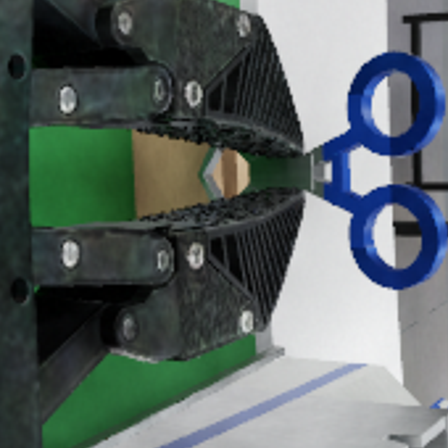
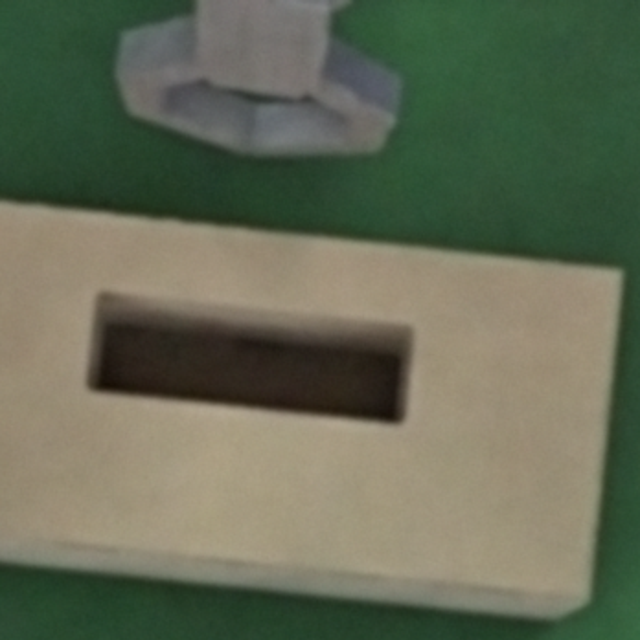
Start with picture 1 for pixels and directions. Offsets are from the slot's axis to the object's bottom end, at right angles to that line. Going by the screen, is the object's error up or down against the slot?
The error is down on the screen.

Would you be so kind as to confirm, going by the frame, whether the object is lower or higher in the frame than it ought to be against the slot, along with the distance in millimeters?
Lower, 2 mm

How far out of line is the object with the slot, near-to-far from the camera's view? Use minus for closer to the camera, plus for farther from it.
-19 mm

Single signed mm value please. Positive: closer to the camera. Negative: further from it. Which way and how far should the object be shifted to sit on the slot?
-19

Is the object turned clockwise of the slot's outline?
Yes.

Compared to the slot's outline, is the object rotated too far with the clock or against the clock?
with

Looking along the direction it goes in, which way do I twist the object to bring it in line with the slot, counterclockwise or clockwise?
Twist it 3° counterclockwise.

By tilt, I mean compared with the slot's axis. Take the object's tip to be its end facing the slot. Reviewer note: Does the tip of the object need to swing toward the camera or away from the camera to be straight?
The tip needs to swing 6° toward the camera.
